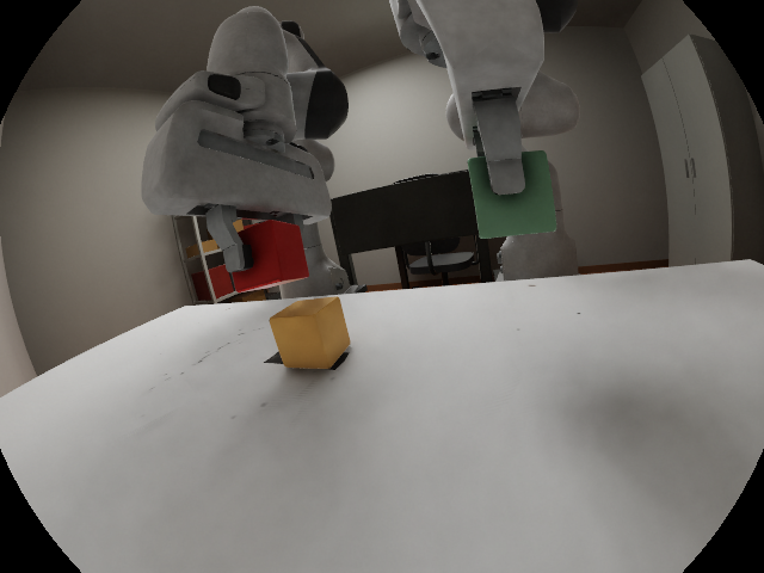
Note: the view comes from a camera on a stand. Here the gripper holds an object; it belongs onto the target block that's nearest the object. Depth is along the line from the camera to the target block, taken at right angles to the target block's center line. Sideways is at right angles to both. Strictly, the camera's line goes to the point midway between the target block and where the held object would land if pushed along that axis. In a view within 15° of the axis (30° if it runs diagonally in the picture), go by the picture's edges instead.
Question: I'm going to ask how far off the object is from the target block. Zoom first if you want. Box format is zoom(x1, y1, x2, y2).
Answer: zoom(190, 180, 370, 360)
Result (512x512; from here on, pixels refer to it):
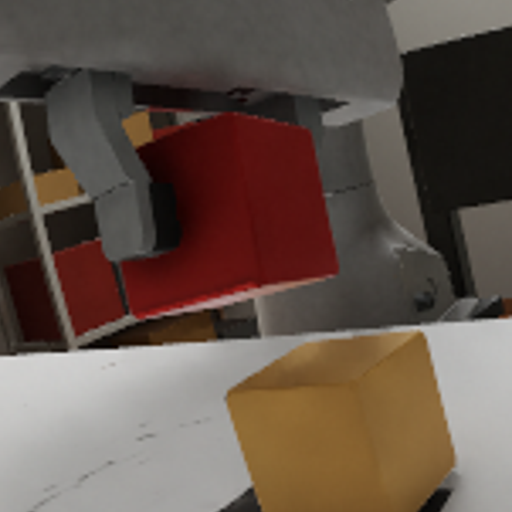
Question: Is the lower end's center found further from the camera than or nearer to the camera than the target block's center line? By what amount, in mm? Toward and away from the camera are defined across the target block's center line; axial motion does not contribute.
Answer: Unclear from this view: somewhere between 10.0 mm nearer and 8.0 mm further. I'd look again from closer, or from another side.
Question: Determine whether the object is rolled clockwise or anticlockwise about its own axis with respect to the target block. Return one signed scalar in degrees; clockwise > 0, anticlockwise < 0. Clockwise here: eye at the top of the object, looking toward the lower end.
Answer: -7
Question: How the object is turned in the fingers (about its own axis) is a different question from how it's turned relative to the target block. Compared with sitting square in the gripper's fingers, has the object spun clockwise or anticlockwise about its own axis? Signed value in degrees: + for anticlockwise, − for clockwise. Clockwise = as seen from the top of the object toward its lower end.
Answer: 10
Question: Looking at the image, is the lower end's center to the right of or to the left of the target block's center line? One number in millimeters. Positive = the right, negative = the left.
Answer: -20.0
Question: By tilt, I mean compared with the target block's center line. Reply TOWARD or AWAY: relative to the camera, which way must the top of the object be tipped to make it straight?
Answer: TOWARD
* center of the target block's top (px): (325, 359)
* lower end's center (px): (239, 297)
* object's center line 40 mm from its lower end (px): (212, 164)
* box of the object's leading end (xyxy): [129, 275, 343, 322]
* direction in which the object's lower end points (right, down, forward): [0.22, 0.97, 0.04]
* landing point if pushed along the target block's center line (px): (261, 377)
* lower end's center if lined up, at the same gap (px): (304, 279)
